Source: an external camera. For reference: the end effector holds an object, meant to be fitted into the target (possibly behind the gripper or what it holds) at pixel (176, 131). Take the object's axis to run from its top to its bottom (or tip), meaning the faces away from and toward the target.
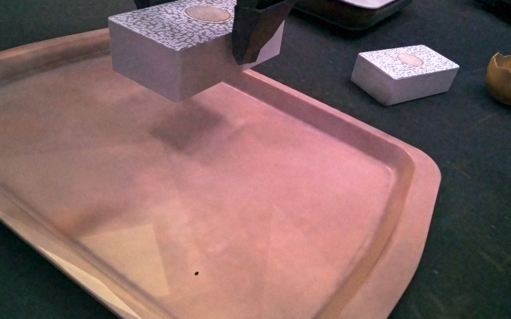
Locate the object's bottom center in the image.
[204, 60]

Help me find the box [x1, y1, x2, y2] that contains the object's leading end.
[109, 29, 281, 104]

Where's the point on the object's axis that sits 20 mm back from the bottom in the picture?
[206, 16]

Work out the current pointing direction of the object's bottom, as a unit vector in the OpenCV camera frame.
[-0.17, 0.81, 0.56]

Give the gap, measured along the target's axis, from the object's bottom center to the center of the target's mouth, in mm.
31.3 mm

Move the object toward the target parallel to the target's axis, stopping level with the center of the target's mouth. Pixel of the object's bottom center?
[200, 118]

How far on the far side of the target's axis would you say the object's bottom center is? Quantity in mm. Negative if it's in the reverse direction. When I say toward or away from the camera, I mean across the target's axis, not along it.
11.9

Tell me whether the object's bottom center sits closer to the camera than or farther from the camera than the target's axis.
Farther

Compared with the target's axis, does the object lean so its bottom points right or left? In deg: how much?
Right, 1°

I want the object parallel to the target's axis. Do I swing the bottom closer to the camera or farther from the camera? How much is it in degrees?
Farther, 1°
